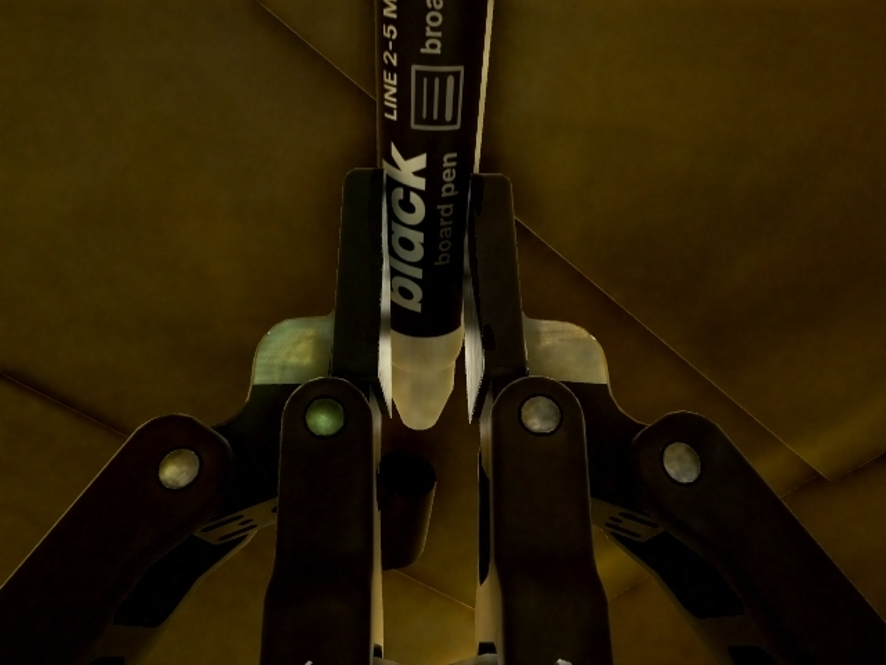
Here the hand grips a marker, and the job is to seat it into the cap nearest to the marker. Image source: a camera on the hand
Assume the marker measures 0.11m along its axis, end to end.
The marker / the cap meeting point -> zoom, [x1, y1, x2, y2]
[260, 150, 620, 510]
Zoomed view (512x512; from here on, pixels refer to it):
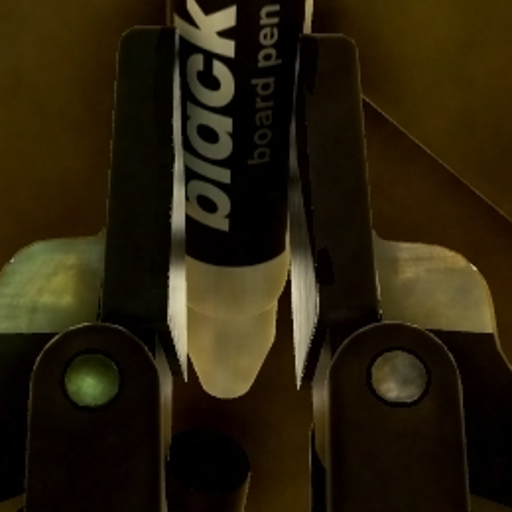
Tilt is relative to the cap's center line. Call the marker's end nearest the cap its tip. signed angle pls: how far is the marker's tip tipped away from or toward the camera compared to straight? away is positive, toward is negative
+3.7°
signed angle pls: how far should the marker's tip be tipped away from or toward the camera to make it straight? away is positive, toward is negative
-3.7°
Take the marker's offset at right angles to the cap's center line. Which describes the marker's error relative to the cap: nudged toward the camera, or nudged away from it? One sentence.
It's nudged away from the camera.
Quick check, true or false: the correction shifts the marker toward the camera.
True
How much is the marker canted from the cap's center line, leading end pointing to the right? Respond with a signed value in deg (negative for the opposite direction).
9.6
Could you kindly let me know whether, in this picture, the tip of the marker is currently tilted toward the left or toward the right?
The tip is tilted toward the right.
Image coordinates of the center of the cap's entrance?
(206, 460)
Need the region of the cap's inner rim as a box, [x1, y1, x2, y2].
[163, 429, 249, 494]
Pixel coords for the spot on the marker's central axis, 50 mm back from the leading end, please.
(236, 93)
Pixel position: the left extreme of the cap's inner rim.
(164, 449)
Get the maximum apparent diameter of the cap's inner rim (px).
88 px
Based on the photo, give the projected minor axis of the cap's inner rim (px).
63 px
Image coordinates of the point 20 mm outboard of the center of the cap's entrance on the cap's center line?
(230, 370)
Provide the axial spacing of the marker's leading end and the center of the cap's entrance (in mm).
16 mm
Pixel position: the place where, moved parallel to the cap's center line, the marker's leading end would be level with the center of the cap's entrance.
(207, 450)
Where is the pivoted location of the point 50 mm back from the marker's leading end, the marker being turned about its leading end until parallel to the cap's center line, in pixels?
(302, 96)
